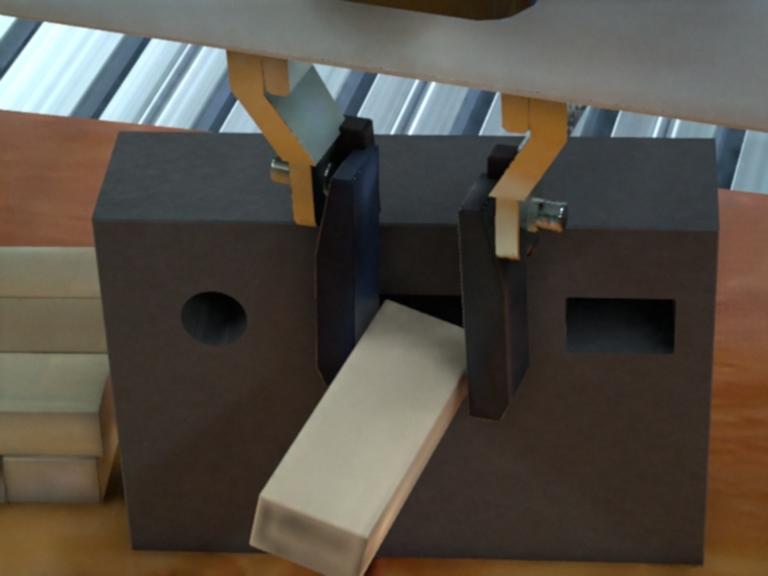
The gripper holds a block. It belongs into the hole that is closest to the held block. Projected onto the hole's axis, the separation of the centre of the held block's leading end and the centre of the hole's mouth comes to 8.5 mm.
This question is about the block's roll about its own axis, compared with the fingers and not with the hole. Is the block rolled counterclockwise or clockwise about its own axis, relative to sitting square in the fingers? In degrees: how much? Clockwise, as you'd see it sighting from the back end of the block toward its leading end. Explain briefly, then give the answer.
Across its leading end, its midline runs from [380, 322] to [478, 360]
Square in the fingers, that would run from [379, 333] to [479, 349]
So it's rolled about 14° clockwise
Final answer: 14° clockwise
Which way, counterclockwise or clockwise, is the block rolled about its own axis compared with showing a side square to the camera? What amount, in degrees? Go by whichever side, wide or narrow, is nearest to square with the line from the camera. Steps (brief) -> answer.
Across its leading end, its midline runs from [380, 322] to [478, 360]
Square to the camera, that would run from [383, 313] to [474, 369]
So it's rolled about 13° counterclockwise
Final answer: 13° counterclockwise
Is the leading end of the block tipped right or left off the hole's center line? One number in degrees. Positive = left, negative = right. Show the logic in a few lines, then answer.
Leading end at [429, 341]
50 mm back along its center line: [351, 470]
If it were straight, that would be at [413, 481]
The difference has a component of 63.5 px left
At about 4.75 px/mm, that's 63.5 / 4.75 = 13.4 mm
Its back end leans asin(13.4 / 50) = 16° that way, so its leading end points right
Final answer: -16
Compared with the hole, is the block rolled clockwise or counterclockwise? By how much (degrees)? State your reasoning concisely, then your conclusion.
Across its leading end, its midline runs from [380, 322] to [478, 360]
Matched to the hole, that would run from [379, 332] to [480, 350]
So it's rolled about 13° clockwise
Final answer: 13° clockwise
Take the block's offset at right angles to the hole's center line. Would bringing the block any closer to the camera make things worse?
Yes
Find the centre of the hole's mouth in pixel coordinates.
[415, 322]
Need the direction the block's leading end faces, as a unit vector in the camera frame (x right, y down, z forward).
[0.34, -0.53, 0.78]
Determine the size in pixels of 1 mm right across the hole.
4.4
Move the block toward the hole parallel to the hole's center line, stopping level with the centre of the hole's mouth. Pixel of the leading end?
[431, 319]
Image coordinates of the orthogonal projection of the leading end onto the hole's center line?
[413, 344]
